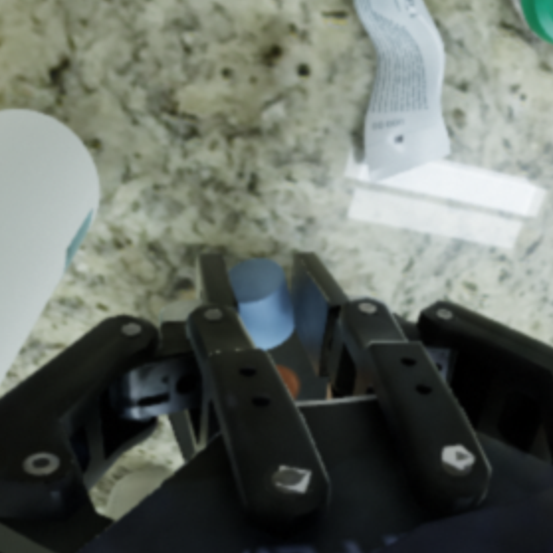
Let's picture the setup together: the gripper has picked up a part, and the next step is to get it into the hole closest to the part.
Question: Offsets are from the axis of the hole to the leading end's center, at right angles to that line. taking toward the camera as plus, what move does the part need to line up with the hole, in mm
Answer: +10.3 mm

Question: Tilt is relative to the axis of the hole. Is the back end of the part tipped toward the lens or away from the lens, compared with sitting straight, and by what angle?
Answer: Toward the lens, 9°

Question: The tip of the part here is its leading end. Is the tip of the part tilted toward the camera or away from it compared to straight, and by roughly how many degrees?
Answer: Away from the camera, 9°

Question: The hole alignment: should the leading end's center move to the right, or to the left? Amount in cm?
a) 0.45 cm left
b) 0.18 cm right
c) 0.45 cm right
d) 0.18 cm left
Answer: a

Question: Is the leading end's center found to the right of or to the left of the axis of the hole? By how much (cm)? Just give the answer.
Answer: right, 0.45 cm
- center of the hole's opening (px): (262, 390)
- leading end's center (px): (263, 325)
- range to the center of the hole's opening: 18.3 cm
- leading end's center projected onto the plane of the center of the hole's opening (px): (271, 366)
